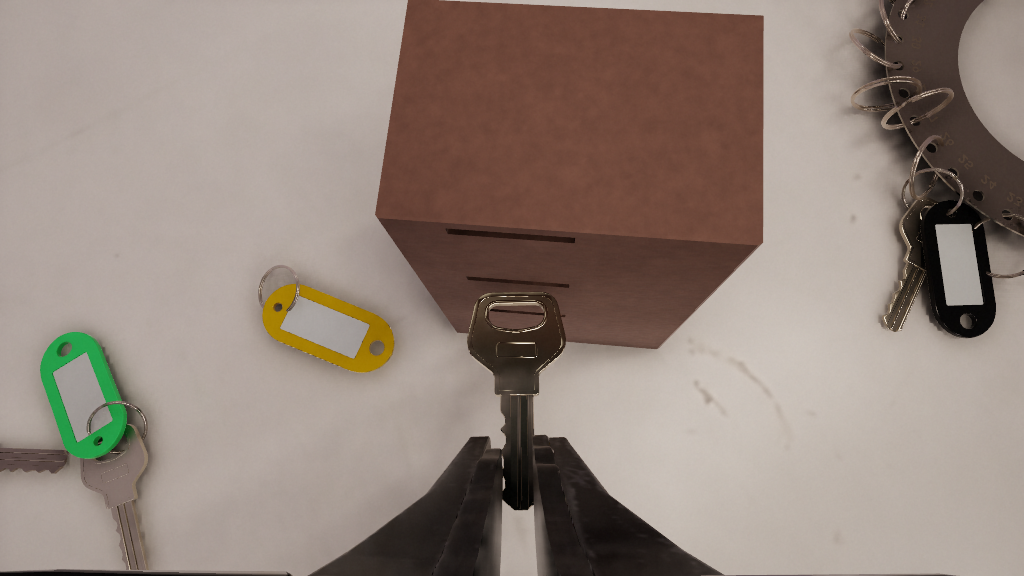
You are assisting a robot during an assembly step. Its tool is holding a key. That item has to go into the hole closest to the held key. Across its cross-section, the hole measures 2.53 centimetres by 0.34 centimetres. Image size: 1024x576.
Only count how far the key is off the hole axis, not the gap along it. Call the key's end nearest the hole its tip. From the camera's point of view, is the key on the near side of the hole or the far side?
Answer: The far side.
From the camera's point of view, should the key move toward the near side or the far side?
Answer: Toward the near side.
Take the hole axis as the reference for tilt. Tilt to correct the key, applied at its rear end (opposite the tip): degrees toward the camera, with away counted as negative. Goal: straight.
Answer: -9°
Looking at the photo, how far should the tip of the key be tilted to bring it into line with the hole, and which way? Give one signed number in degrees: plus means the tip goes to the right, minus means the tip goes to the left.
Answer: 6°
